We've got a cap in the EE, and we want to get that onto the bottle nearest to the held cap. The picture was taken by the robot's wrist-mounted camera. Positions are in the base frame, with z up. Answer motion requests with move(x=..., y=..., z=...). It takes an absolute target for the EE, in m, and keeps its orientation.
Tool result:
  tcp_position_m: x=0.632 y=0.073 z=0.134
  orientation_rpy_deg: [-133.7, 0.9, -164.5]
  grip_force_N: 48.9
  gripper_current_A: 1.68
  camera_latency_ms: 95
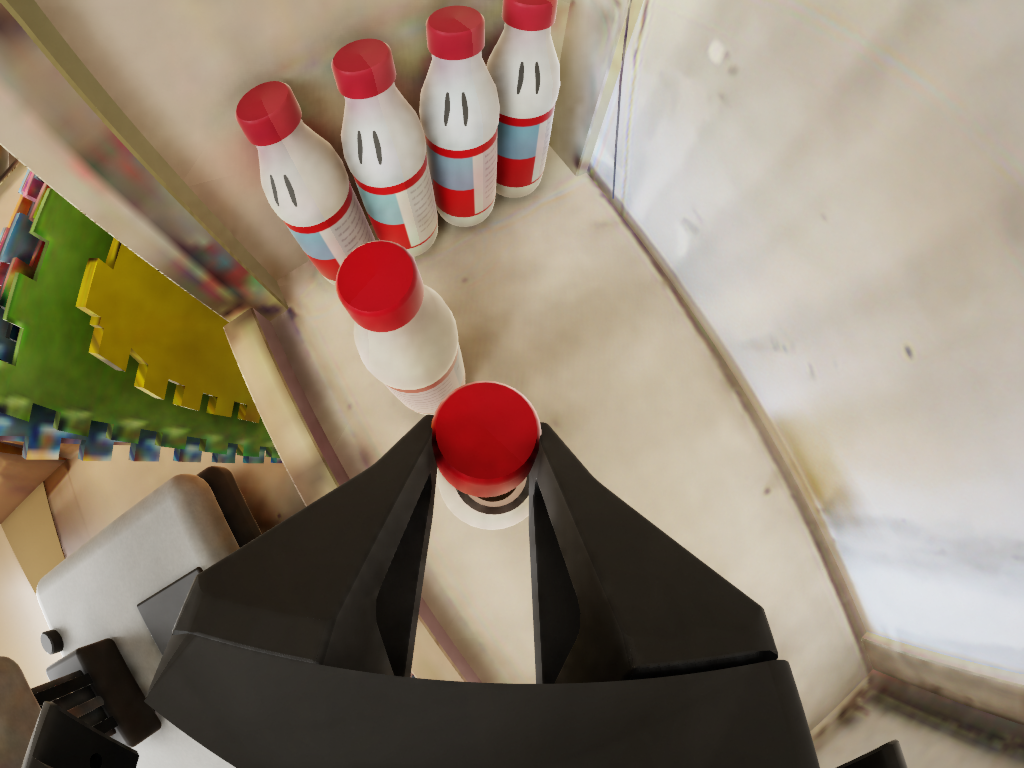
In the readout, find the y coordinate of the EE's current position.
0.073 m
